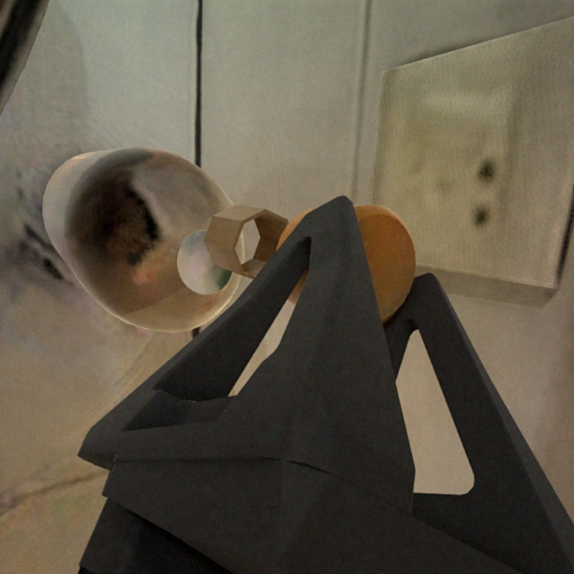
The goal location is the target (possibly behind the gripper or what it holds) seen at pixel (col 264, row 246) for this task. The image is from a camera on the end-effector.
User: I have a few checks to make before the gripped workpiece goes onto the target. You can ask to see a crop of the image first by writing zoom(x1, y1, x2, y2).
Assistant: zoom(200, 150, 460, 410)
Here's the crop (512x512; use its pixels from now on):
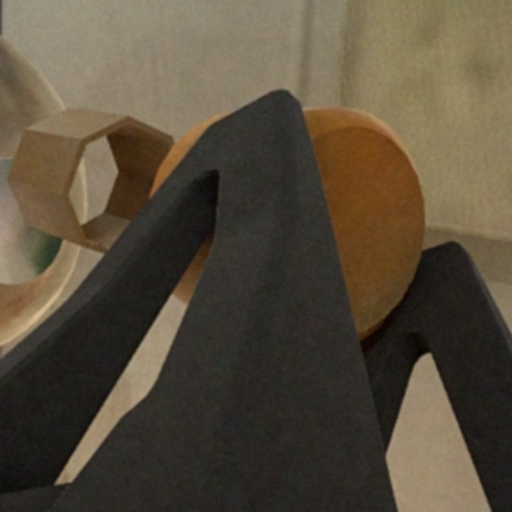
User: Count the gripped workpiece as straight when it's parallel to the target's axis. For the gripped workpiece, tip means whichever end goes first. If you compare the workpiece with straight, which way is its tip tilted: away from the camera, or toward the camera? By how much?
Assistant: Away from the camera, 4 degrees
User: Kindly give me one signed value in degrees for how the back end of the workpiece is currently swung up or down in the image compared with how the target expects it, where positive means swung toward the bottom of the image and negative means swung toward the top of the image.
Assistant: -2°
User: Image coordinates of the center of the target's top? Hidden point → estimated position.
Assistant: [127, 189]
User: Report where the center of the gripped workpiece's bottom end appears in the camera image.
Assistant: [237, 217]
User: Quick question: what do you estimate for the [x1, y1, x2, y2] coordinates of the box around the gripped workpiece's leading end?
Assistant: [146, 111, 318, 318]
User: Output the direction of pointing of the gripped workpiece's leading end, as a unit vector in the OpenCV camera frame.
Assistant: [-0.49, -0.16, 0.85]
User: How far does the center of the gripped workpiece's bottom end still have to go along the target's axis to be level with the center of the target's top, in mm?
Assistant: 34 mm
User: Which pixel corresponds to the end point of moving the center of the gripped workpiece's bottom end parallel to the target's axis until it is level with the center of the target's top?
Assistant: [129, 189]
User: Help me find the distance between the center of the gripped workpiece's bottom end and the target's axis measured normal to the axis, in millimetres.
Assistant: 0 mm
